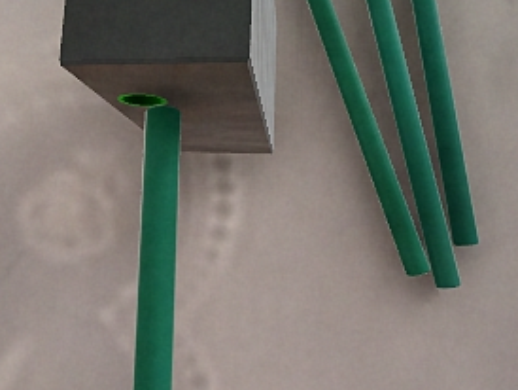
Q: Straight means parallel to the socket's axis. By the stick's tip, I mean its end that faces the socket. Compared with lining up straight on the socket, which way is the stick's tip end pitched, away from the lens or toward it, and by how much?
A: Away from the lens, 3°

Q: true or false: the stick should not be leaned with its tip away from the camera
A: true

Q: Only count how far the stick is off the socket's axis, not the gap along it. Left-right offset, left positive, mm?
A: -3 mm

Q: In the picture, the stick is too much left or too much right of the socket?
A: Too much right

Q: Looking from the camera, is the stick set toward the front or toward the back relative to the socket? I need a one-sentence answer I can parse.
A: It is set toward the front.
